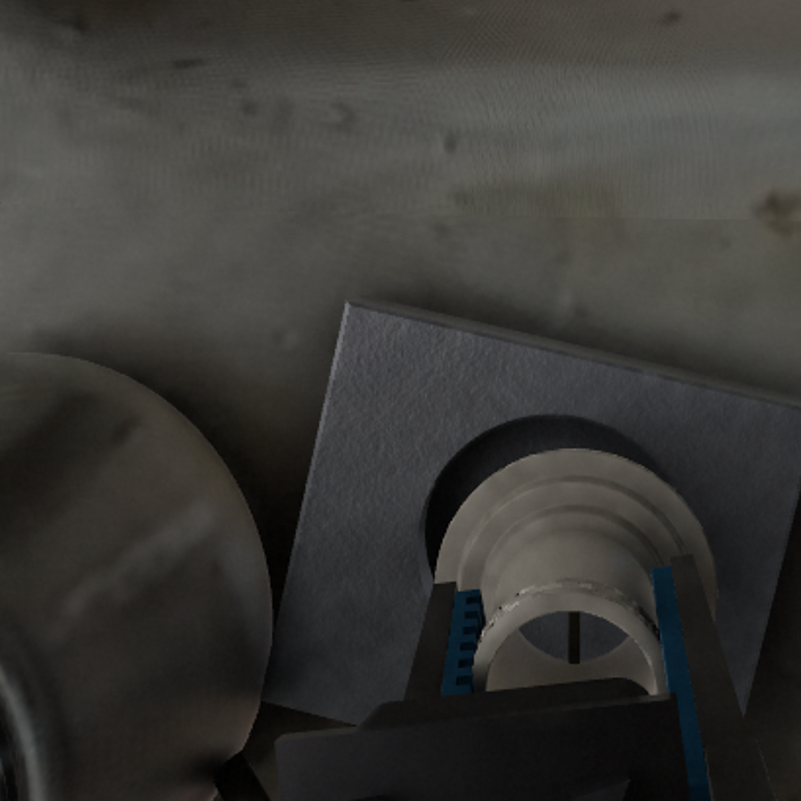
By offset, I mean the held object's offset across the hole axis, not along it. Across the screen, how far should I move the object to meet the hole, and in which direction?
4.8 mm to the left
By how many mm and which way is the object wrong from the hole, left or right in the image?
4.8 mm right
